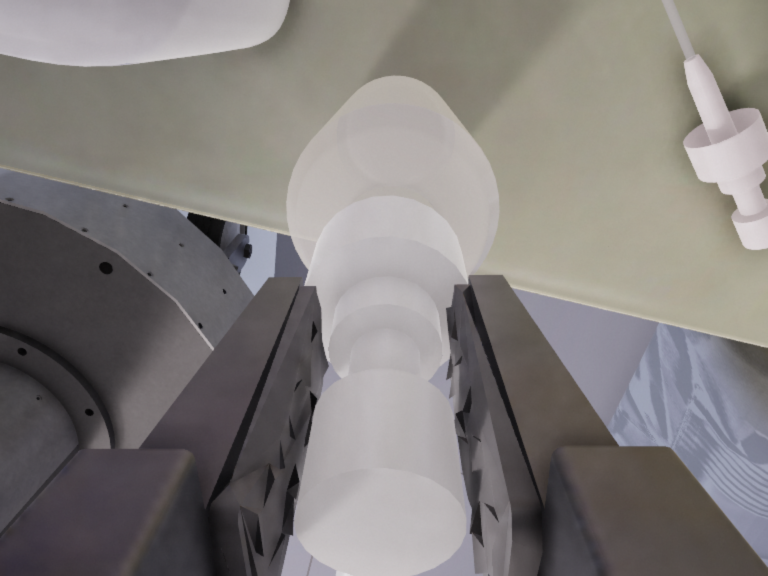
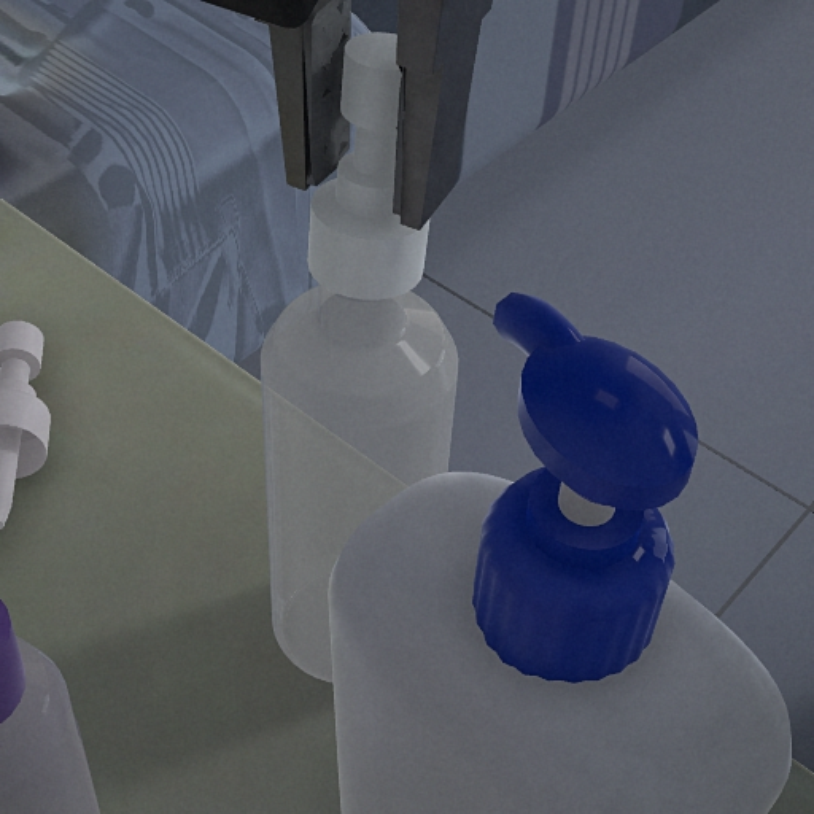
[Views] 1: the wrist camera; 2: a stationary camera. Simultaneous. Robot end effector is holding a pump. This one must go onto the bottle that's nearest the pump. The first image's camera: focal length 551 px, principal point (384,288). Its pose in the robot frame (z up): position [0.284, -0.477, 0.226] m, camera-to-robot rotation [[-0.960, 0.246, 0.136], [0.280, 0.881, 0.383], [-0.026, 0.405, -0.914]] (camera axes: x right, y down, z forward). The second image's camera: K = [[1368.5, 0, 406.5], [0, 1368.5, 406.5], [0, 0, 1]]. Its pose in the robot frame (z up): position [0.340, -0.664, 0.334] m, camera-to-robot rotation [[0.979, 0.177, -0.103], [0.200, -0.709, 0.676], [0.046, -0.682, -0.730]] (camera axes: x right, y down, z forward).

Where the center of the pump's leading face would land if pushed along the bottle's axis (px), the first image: (389,236)
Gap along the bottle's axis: 14.7 mm
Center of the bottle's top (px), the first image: (391,233)
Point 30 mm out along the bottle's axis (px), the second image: (364,212)
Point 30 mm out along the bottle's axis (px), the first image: (388,299)
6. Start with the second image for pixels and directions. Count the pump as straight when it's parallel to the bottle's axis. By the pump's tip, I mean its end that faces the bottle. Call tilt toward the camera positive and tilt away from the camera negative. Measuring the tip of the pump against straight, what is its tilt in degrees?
+8°
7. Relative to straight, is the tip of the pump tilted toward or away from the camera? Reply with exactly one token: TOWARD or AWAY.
TOWARD
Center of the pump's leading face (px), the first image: (388,264)
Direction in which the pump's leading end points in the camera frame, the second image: [-0.12, 0.77, 0.63]
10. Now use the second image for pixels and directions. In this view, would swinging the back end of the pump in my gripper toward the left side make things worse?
No
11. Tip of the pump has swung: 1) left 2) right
1
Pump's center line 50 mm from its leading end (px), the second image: (391,50)
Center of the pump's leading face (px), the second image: (365,267)
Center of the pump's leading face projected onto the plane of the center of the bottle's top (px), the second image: (363,316)
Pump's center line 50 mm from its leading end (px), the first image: (375,535)
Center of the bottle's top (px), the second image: (361,317)
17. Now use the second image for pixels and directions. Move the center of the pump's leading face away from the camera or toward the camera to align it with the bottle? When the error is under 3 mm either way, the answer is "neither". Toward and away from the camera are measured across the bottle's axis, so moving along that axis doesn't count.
neither
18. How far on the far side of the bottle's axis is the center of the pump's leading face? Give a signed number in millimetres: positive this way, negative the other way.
0.3
